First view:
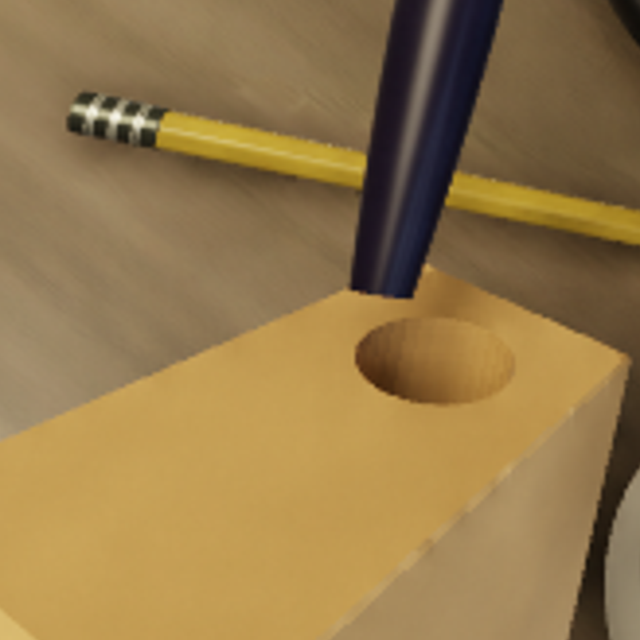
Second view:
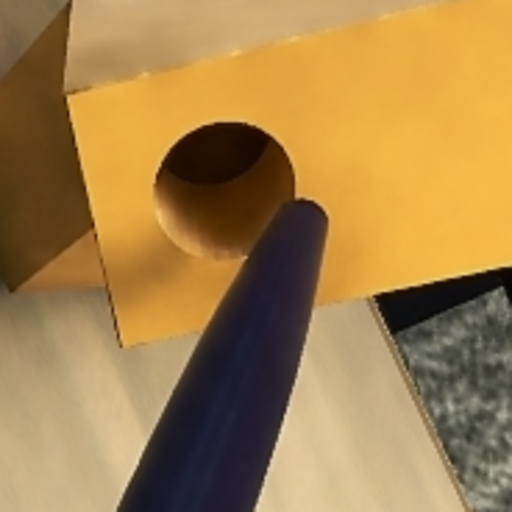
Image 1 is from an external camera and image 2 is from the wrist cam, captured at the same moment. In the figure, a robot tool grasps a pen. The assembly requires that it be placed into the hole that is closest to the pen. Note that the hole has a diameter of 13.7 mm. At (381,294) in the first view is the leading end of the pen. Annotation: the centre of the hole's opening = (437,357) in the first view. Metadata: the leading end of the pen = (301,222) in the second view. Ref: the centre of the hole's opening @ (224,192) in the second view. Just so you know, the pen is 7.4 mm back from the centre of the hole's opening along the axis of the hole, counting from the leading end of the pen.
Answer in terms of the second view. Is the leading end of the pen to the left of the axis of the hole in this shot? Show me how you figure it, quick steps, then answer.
Leading end at (301,222), hole at (224,192)
Gap along the axis ≈ 7.4 mm
Pushed straight in, it lands at (294,198)
Its miss has a component of 65.7 px to the right
Scale that way ≈ 10.55 px/mm
Offset = 65.7 / 10.55 = 6.2 mm
Answer: no
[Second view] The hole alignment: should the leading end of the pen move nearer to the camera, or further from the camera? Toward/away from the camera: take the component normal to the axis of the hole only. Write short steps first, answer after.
The second view: leading end at (301,222), hole at (224,192)
The first view: leading end at (381,294), hole at (437,357)
Let g be the gap along the axis, d the offset away from the second view's camera, and s the offset to the right in the second view
s ≈ 6.2 mm
In the second view it looks 4.4 mm out along the axis: 0.29 g + 0.95 d - 0.06 s = 4.4
In the first view it looks 4.2 mm out along the axis: 0.86 g + 0.24 d - 0.46 s = 4.2
Solving: g = 7.4 mm, d = 2.8 mm
Answer: nearer
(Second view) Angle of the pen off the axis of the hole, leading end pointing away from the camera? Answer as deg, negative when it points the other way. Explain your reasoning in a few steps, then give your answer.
Leading end at (301,222)
30 mm back along its center line: (220,425)
If it were straight, that would be at (341,341)
The difference has a component of 59.2 px further from the camera
At about 11.51 px/mm, that's 59.2 / 11.51 = 5.1 mm
Its back end leans asin(5.1 / 30) = 10° that way, so its leading end points nearer to the camera
Answer: -10
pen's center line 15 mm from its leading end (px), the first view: (423,111)
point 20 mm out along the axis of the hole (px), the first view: (479,140)
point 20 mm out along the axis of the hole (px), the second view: (238,260)
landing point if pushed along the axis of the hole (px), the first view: (365,378)
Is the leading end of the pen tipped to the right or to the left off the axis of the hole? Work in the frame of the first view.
left
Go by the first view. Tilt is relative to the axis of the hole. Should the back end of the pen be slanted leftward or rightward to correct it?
It should be slanted leftward.
